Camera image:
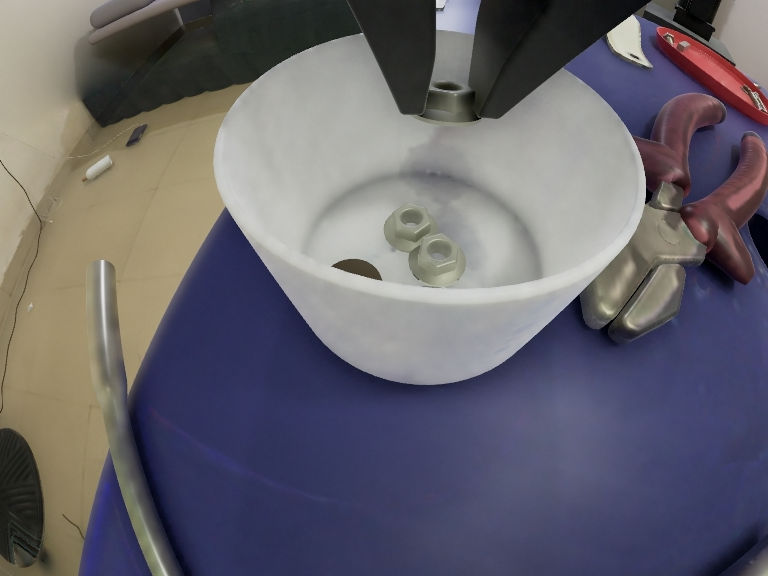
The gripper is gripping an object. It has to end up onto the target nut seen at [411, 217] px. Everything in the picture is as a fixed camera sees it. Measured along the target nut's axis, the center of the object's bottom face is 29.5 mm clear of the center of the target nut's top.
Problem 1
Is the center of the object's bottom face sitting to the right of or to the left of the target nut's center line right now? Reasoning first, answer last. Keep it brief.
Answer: Lower end at (445, 113), target nut at (411, 217)
Gap along the axis ≈ 29.5 mm
Pushed straight on, it lands at (434, 213)
Its miss has a component of 22.8 px right
Scale that way ≈ 4.08 px/mm
Offset = 22.8 / 4.08 = 5.6 mm
Answer: right
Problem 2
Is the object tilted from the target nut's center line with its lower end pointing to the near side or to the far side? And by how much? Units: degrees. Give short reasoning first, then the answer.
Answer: Lower end at (445, 113)
10 mm back along its center line: (449, 62)
If it were straight, that would be at (449, 66)
The difference has a component of 5.8 px to the far side
At about 2.37 px/mm, that's 5.8 / 2.37 = 2.4 mm
Its back end leans asin(2.4 / 10) = 14° that way, so its lower end points to the near side
Answer: near side, 14 degrees
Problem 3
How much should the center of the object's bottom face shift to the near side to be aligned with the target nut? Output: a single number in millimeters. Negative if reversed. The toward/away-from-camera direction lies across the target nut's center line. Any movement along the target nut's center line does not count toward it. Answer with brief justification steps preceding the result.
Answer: Lower end at (445, 113), target nut at (411, 217)
Gap along the axis ≈ 29.5 mm
Pushed straight on, it lands at (434, 213)
Its miss has a component of 5.9 px to the far side
Scale that way ≈ 3.11 px/mm
Offset = 5.9 / 3.11 = 1.9 mm
Answer: 1.9
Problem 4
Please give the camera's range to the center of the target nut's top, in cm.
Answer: 8.7 cm
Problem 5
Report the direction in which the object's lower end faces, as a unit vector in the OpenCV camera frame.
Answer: [0.00, 0.67, 0.74]
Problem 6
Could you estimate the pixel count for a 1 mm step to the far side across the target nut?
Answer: 3.2
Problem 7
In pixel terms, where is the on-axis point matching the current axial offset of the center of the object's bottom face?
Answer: (414, 116)
